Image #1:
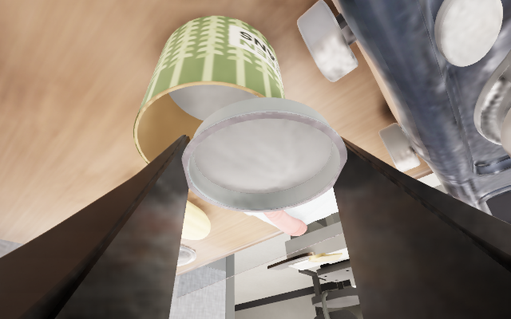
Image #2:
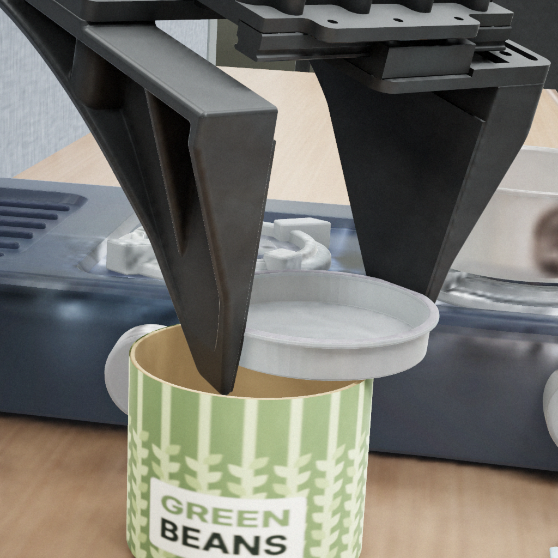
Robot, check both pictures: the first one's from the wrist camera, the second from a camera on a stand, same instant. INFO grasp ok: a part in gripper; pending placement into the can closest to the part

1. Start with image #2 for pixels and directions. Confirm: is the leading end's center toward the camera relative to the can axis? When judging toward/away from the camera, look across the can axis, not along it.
No
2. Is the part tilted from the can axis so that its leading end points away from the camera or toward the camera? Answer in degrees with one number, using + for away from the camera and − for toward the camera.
1
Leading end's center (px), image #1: (262, 154)
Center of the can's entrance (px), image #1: (216, 148)
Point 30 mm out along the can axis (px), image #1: (212, 214)
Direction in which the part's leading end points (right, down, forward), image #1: [-0.05, -0.78, 0.63]
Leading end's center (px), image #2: (315, 341)
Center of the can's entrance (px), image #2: (252, 355)
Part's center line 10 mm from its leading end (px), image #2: (317, 306)
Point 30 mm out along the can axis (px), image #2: (258, 243)
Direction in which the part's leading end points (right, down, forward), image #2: [-0.05, 0.96, 0.28]
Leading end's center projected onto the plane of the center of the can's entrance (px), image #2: (315, 346)
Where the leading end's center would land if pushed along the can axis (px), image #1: (262, 151)
